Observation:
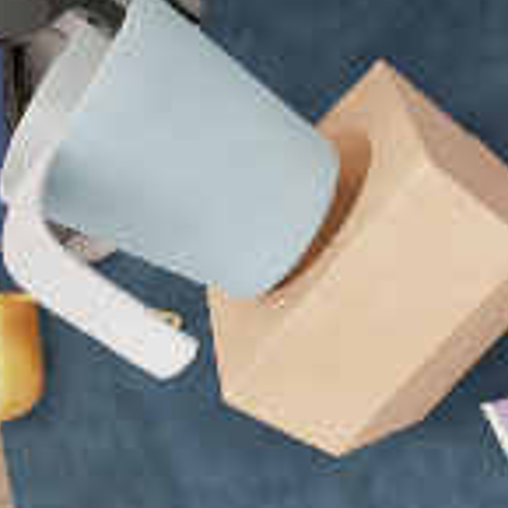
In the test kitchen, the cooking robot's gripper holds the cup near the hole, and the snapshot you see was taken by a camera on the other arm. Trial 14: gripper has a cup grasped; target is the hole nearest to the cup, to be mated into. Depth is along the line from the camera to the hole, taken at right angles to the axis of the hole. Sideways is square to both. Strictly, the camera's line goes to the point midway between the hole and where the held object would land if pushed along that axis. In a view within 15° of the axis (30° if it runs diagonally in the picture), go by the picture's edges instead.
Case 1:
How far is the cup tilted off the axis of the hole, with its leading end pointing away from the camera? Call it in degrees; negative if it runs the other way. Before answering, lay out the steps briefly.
If it were straight, the cup would be seen about 66° from end-on
It's seen about 65° from end-on
Its rear end leans 66 - 65 = 1° toward the camera, so its leading end points away from the camera
So: 1
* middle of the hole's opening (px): (306, 208)
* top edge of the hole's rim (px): (361, 129)
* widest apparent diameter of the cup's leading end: 179 px
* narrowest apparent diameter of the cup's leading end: 71 px
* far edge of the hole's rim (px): (277, 189)
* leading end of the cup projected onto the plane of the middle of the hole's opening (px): (298, 230)
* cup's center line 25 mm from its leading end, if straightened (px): (232, 186)
